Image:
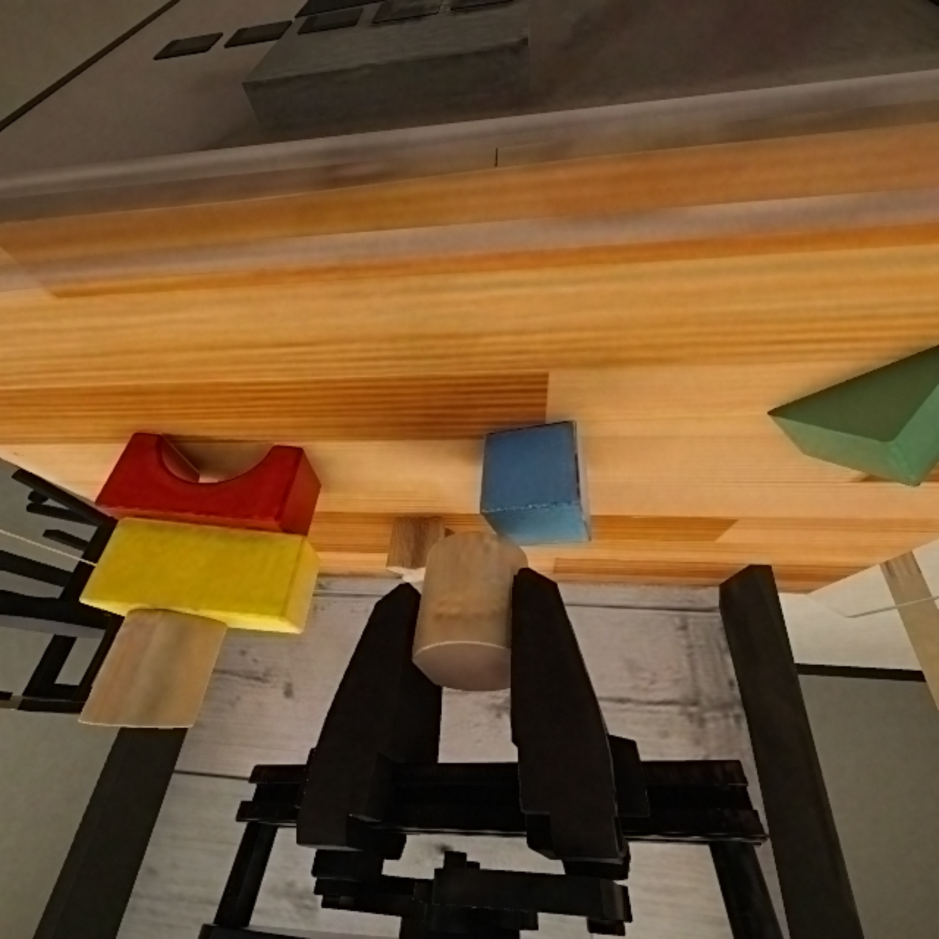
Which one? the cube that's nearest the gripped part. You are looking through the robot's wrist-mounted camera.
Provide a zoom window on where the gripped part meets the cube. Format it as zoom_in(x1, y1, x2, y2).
zoom_in(270, 420, 650, 800)
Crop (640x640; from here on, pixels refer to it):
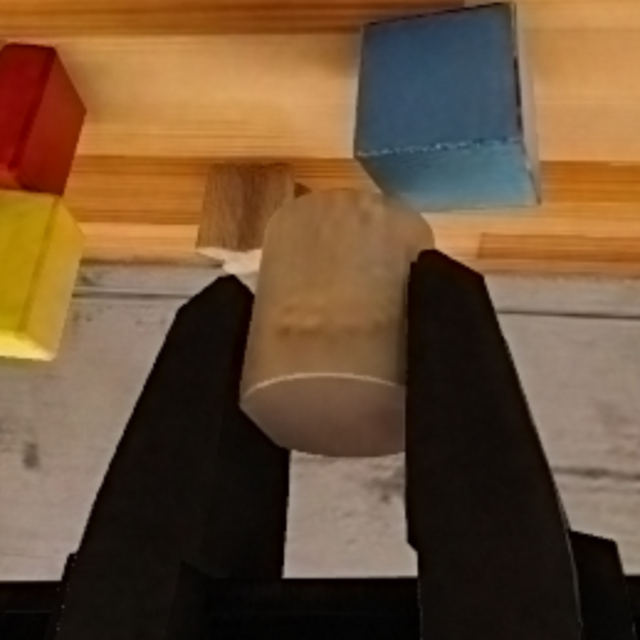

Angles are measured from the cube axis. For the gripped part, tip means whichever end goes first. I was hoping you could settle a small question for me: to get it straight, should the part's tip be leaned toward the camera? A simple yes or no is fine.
Yes

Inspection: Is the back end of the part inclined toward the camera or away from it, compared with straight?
The back end is inclined 16.7° toward the camera.

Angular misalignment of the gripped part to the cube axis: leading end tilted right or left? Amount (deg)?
1.3° left

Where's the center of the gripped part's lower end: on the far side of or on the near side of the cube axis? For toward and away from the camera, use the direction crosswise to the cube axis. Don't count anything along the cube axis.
near side

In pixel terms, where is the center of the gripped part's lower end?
[349, 239]

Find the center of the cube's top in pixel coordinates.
[452, 183]

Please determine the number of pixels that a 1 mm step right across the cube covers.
5.6

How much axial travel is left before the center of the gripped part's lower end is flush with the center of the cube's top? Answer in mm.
12 mm

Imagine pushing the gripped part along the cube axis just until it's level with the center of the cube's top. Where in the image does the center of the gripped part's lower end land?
[353, 174]
